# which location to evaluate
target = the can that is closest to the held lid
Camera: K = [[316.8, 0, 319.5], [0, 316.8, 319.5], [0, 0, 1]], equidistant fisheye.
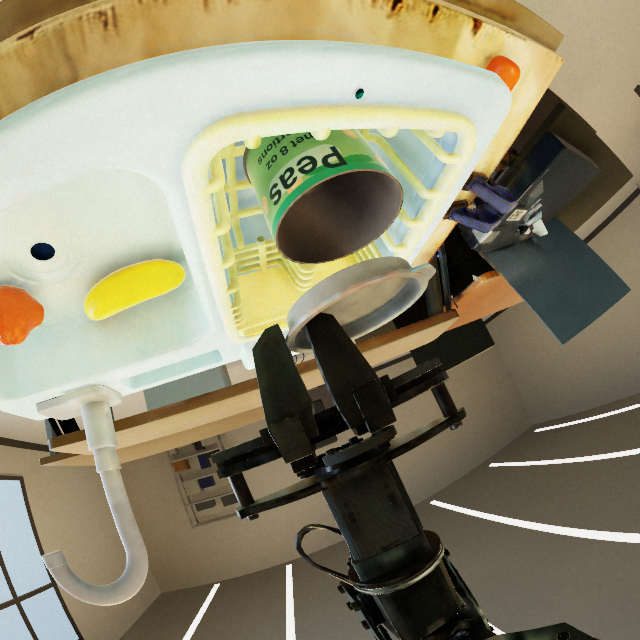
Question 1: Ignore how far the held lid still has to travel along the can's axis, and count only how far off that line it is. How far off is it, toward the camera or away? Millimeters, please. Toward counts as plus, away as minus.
-6 mm

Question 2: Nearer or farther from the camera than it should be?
farther

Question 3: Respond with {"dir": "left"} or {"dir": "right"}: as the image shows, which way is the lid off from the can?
{"dir": "left"}

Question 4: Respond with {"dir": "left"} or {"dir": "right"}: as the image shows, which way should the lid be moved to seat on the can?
{"dir": "right"}
